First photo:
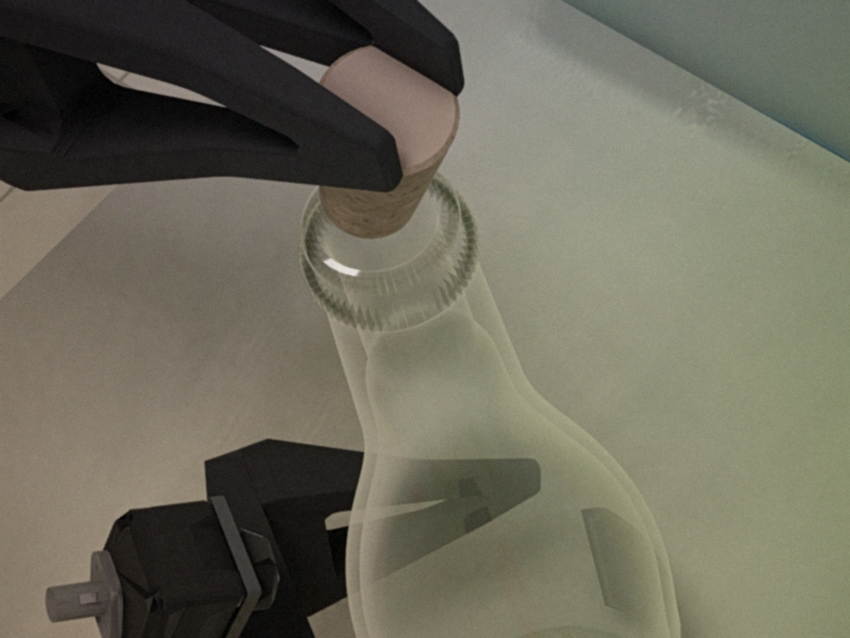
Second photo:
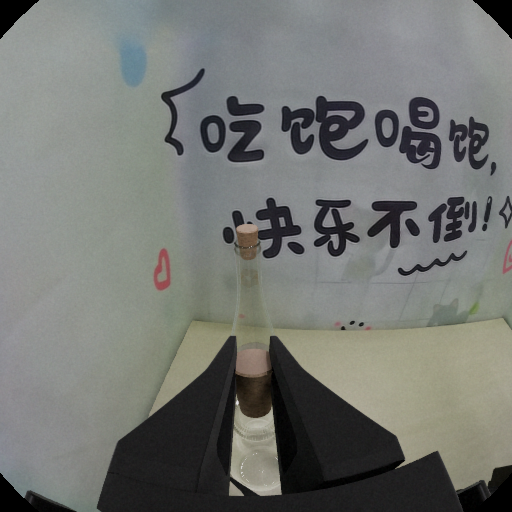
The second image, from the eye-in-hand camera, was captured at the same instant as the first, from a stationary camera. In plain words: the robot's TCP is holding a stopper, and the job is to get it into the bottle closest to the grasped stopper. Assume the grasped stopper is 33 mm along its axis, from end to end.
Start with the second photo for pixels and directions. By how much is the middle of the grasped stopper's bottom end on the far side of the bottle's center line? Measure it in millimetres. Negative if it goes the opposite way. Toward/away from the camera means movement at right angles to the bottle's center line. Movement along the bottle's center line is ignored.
-0.4
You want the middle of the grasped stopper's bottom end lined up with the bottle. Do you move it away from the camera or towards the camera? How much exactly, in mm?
0.4 mm away
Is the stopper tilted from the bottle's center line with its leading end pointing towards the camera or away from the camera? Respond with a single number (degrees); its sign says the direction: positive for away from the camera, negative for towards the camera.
-19.8
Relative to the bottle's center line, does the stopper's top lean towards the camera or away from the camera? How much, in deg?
19.8° away
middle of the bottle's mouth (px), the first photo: (377, 215)
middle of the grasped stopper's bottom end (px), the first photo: (368, 195)
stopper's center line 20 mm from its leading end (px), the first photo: (379, 144)
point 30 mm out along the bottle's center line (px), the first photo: (340, 111)
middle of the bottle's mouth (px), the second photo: (256, 410)
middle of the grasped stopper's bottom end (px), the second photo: (255, 407)
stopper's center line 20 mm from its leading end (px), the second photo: (254, 381)
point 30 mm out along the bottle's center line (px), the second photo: (253, 387)
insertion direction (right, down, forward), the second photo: [0.03, 0.87, 0.50]
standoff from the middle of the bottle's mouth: 5.9 mm
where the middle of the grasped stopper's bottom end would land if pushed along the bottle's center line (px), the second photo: (256, 411)
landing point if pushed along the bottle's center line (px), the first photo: (375, 214)
